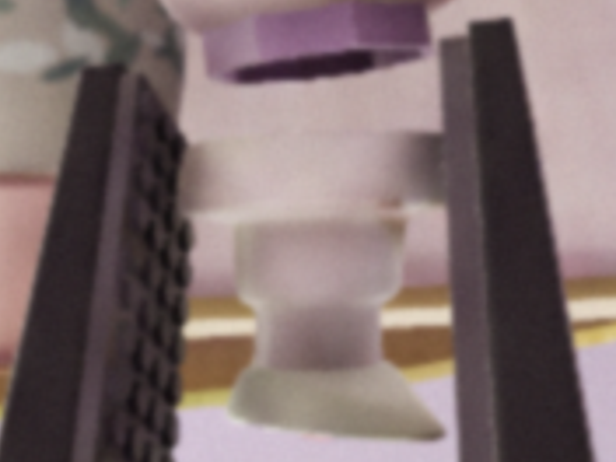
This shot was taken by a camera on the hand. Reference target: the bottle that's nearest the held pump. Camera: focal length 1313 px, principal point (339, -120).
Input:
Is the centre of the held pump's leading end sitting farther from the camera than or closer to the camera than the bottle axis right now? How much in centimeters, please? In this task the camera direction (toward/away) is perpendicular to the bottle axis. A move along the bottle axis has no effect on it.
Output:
Unclear from this view: probably between 0.60 cm closer and 0.80 cm farther. A closer look or another angle would help.
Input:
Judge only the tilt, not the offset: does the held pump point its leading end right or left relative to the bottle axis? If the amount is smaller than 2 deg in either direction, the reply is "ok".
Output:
Right
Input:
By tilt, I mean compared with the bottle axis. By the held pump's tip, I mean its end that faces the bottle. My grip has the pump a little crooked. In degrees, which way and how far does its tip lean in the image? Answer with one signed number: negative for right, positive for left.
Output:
-4.6°
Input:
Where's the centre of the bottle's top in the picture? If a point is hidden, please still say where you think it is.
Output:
(325, 67)
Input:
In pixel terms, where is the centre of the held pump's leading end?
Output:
(326, 140)
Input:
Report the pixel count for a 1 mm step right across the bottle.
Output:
9.0
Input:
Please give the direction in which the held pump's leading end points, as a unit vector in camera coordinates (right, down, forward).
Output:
[-0.03, -0.96, 0.29]
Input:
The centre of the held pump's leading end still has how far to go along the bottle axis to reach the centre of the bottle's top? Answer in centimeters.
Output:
0.80 cm
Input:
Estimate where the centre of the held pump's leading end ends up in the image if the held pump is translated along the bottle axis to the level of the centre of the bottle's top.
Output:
(318, 68)
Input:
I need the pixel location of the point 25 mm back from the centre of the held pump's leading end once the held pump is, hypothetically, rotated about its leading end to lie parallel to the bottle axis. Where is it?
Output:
(351, 382)
